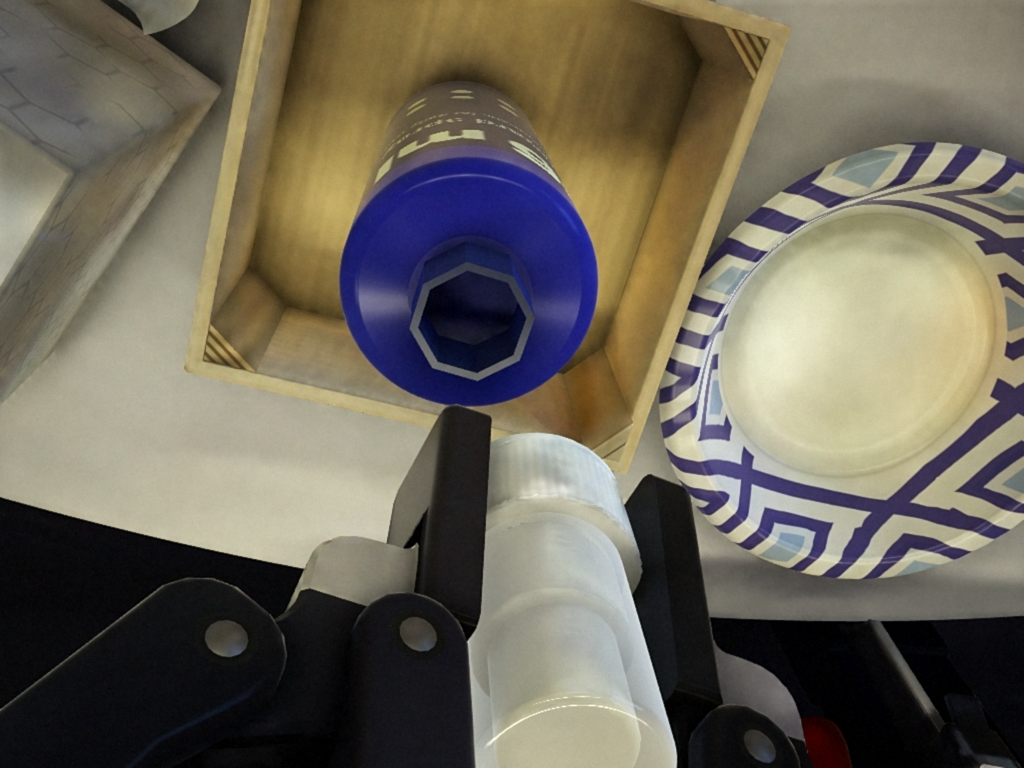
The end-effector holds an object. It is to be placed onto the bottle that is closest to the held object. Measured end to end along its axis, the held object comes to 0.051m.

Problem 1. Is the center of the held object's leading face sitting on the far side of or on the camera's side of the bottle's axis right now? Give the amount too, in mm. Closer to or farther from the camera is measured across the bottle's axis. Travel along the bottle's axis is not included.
17 mm to the far side

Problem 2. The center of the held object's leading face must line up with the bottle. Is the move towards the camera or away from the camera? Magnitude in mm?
17 mm towards

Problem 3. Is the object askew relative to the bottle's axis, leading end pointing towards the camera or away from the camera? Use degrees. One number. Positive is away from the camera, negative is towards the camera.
-1.1

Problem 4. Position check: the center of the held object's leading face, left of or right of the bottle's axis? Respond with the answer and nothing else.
right

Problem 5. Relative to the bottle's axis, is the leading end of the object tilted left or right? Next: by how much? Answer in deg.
0.7° left

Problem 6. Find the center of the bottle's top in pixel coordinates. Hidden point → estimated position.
[471, 322]

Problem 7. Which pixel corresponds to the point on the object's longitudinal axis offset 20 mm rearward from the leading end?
[543, 597]

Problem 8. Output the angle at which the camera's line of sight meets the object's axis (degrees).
31.7

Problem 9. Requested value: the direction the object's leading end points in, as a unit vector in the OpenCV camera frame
[-0.07, -0.40, 0.91]

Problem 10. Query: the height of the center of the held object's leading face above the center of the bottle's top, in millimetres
40

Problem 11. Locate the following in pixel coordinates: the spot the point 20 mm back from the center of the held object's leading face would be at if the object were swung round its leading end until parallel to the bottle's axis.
[540, 594]

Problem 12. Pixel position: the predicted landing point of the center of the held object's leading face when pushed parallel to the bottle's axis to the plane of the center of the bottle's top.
[513, 407]
